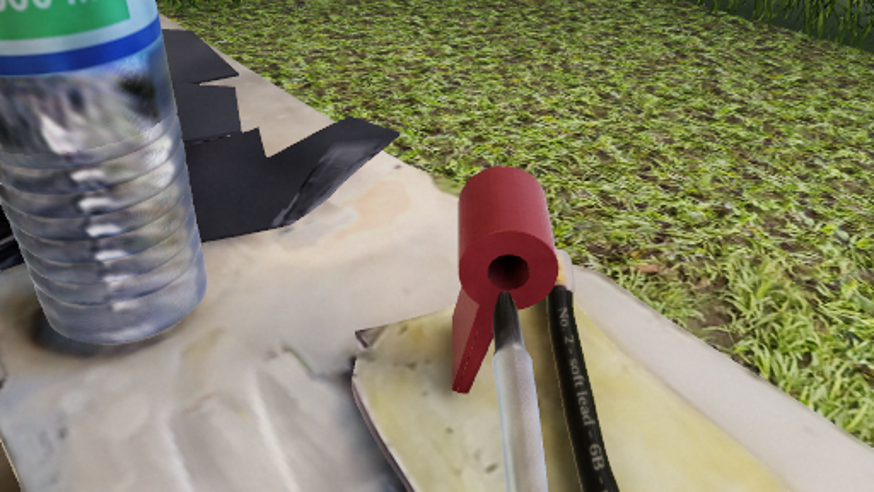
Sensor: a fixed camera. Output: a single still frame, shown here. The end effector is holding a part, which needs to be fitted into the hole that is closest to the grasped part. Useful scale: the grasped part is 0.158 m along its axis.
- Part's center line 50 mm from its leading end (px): (520, 452)
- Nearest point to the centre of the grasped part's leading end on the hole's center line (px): (510, 288)
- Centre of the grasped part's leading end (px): (504, 294)
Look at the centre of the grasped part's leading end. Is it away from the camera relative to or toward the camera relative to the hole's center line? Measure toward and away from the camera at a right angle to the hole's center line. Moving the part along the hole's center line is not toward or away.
Away
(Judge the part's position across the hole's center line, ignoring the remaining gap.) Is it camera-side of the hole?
No.
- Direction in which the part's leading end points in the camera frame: [-0.01, -0.68, 0.73]
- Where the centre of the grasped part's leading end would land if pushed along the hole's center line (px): (503, 278)
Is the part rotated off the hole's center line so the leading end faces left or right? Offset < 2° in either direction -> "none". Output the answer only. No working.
none
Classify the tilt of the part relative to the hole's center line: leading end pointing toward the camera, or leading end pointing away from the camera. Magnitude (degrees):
Toward, 9°
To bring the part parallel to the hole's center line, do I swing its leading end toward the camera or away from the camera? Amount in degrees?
Away, 9°
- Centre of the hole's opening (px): (508, 272)
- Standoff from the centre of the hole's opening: 7 mm
